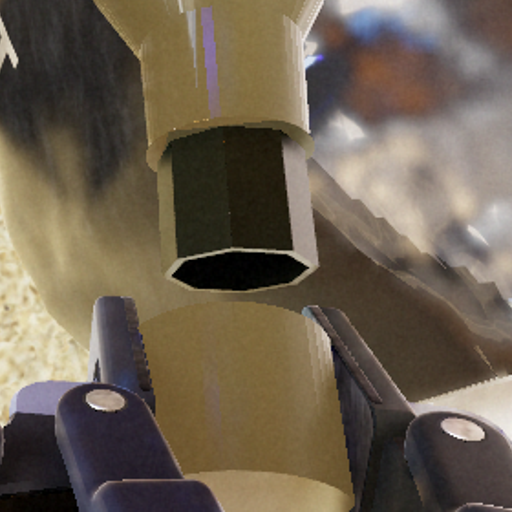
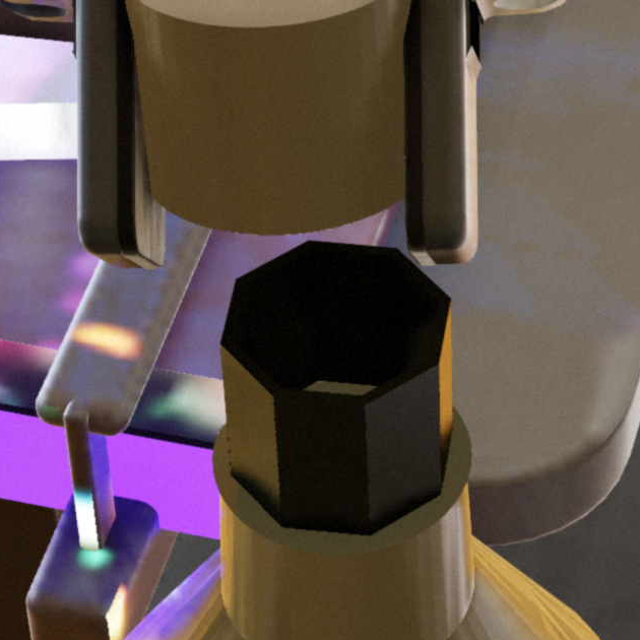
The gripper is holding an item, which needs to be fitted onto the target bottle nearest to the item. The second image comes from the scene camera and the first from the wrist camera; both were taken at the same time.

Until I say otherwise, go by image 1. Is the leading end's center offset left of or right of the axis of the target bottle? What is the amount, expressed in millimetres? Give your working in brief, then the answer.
Leading end at [225, 349], target bottle at [239, 272]
Gap along the axis ≈ 15.7 mm
Pushed straight on, it lands at [218, 255]
Its miss has a component of 19.6 px left
Scale that way ≈ 6.01 px/mm
Offset = 19.6 / 6.01 = 3.3 mm
So: left, 3.3 mm
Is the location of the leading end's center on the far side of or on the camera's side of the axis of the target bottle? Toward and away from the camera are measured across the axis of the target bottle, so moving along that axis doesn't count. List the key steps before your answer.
Image 1: leading end at [225, 349], target bottle at [239, 272]
Image 2: leading end at [287, 165], target bottle at [337, 321]
Let g be the gap along the axis, d the offset away from image 1's camera, and s the offset to the right in image 1
s ≈ -3.3 mm
In image 1 it looks 12.0 mm out along the axis: 0.95 g + 0.3 d = 12.0
In image 2 it looks 17.6 mm out along the axis: 0.69 g - 0.71 d + 0.11 s = 17.6
Solving: g = 15.8 mm, d = -10.0 mm
So: camera's side
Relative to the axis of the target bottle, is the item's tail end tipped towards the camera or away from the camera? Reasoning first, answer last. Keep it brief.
If it were straight, the item would be seen about 77° from end-on
It's seen about 63° from end-on
Its tail end leans 77 - 63 = 14° towards the camera, so its leading end points away from the camera
So: towards
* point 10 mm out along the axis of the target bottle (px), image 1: [243, 328]
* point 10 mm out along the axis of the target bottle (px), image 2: [334, 258]
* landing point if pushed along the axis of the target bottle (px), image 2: [293, 264]
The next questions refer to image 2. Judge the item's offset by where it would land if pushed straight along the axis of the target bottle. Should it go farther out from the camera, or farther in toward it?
Farther in toward the camera, 9.3 mm.
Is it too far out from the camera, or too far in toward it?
Too far out from the camera, 9.3 mm.
